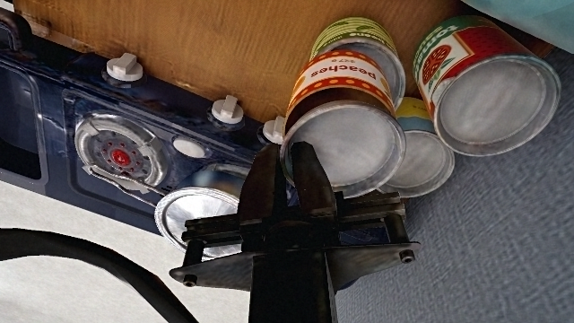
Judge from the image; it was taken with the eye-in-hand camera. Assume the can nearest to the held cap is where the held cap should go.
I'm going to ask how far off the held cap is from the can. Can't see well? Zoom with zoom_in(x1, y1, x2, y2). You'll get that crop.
zoom_in(250, 0, 490, 240)
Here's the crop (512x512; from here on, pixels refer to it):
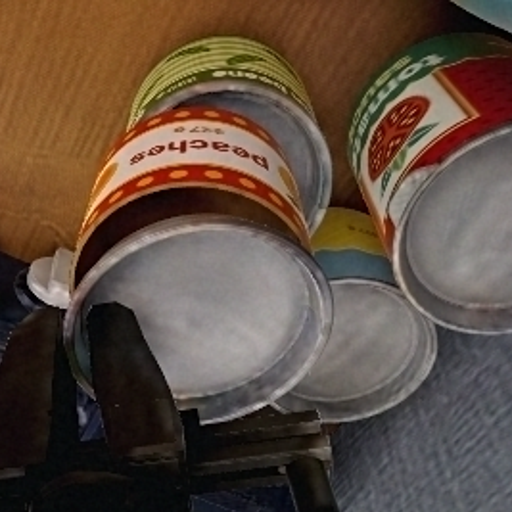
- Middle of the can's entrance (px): (189, 294)
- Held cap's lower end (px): (191, 314)
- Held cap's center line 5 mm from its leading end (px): (194, 326)
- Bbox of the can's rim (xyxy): [73, 186, 312, 383]
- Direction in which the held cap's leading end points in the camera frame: [-0.04, -0.66, 0.75]
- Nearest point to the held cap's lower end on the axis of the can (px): (189, 313)
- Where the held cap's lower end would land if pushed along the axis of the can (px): (192, 294)

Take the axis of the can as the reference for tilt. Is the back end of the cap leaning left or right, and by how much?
Right, 9°

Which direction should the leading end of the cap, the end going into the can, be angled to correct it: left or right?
right

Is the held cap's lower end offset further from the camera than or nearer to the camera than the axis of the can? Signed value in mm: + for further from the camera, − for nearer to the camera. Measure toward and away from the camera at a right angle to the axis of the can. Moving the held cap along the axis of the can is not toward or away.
+0.2

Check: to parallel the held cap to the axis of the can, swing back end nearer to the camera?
Yes
